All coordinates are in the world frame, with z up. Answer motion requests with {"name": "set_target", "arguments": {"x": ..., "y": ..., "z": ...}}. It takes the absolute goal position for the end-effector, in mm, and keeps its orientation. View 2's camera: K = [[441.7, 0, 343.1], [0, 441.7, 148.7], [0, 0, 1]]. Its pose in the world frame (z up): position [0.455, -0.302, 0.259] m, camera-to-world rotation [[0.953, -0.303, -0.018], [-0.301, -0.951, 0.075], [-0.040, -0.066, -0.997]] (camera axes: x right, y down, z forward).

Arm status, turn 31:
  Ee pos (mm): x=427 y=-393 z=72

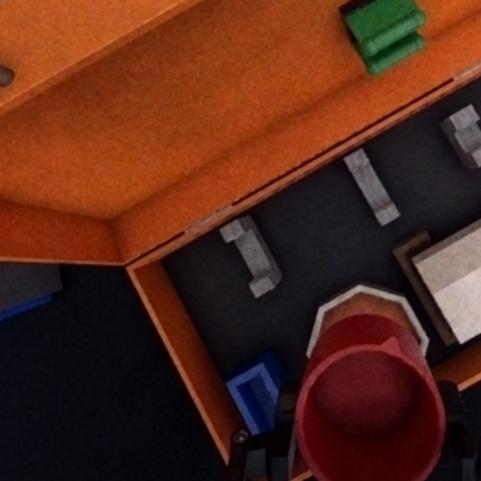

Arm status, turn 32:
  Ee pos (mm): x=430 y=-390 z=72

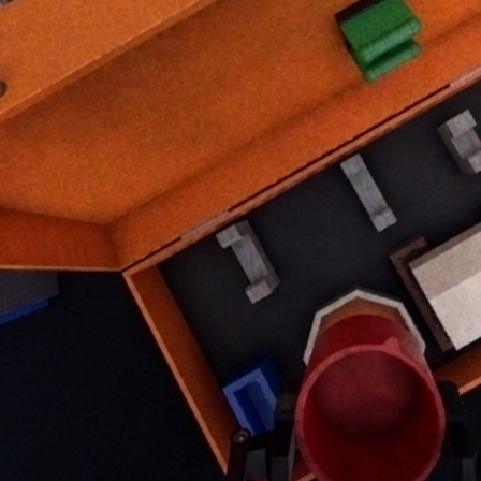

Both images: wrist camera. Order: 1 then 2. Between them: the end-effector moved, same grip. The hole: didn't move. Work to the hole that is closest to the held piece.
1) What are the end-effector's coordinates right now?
x=430 y=-390 z=72

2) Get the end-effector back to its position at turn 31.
{"name": "set_target", "arguments": {"x": 427, "y": -393, "z": 72}}
